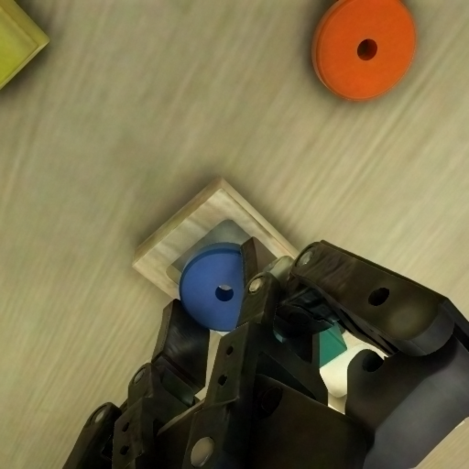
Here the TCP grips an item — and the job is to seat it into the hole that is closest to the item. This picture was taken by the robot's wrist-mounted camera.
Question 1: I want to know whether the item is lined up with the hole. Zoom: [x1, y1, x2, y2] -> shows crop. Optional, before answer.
[120, 160, 350, 390]
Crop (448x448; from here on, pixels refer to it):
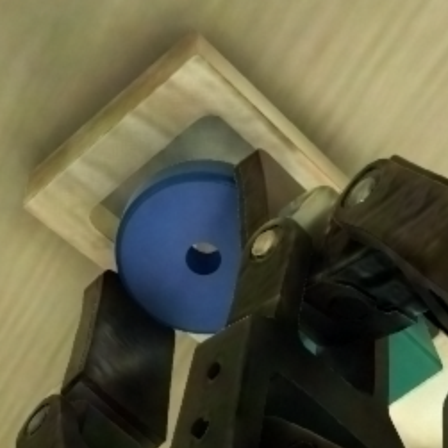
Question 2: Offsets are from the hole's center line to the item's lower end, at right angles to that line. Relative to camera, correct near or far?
Far
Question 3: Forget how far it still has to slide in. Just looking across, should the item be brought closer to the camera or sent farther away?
farther away
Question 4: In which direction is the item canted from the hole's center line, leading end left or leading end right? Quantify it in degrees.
right, 7°
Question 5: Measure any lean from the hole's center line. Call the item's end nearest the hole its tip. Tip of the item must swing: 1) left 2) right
1
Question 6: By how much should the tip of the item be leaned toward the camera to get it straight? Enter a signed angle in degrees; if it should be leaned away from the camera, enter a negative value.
10°
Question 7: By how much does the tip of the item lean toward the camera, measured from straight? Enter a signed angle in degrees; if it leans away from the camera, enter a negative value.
-10°
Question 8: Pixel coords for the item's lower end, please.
[206, 237]
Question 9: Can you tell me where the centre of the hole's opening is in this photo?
[204, 215]
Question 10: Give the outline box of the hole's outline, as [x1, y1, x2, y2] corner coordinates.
[82, 107, 324, 310]
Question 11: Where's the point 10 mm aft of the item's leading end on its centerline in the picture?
[203, 258]
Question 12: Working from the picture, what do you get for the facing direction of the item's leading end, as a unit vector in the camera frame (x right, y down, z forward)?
[0.06, -0.34, 0.94]
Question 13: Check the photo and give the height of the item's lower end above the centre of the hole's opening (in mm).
10.6 mm
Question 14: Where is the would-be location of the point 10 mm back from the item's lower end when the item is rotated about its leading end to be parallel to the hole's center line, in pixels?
[210, 265]
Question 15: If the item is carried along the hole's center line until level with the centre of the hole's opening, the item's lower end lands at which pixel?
[203, 210]
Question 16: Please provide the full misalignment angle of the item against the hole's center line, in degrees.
13°
